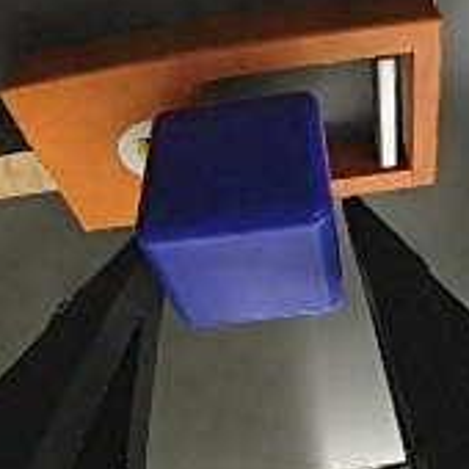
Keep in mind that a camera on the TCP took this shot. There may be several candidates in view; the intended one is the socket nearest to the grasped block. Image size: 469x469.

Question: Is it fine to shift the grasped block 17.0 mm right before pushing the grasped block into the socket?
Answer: Not yet. Swing the grasped block's back end 4 deg away from the camera, pivoting on its leading end. Then make that move, and guide it straight in.

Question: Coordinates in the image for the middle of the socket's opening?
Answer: [310, 130]

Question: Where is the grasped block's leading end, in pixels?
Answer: [246, 151]

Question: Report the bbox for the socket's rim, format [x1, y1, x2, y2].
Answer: [187, 52, 413, 195]

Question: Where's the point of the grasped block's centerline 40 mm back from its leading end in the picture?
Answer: [247, 278]

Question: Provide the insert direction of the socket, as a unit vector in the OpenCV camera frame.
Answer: [-0.08, -0.78, 0.62]

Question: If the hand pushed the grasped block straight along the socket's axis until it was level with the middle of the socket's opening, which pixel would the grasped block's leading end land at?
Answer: [246, 136]
